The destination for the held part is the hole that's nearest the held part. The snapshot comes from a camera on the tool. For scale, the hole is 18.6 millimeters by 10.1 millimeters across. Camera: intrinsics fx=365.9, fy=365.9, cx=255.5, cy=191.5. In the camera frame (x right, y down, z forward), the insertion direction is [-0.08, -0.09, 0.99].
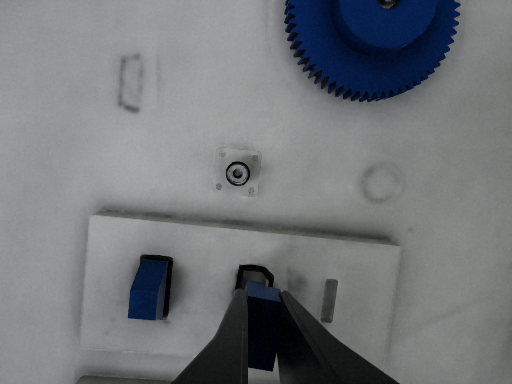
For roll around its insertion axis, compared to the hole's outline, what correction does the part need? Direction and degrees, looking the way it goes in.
Counterclockwise 5.3°

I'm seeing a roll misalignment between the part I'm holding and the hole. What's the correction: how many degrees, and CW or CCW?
5.3° CCW

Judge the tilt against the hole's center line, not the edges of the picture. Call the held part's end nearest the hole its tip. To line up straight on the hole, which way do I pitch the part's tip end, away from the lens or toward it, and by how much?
Toward the lens, 4.3°

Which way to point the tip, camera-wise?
Toward the camera.

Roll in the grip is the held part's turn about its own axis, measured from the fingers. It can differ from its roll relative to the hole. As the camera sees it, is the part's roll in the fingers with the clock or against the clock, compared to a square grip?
with the clock

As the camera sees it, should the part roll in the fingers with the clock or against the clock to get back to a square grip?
against the clock

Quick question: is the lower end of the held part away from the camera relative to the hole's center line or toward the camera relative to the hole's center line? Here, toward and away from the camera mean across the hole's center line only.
away
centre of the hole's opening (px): (254,295)
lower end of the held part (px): (255,306)
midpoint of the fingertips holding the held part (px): (258,298)
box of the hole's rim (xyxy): [238, 270, 268, 319]
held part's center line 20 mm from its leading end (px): (259,327)
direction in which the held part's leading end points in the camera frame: [-0.07, -0.02, 1.00]
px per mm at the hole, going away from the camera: 2.6
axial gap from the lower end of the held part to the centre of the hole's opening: 5 mm
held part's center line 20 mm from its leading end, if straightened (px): (259,332)
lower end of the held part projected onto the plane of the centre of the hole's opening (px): (254,300)
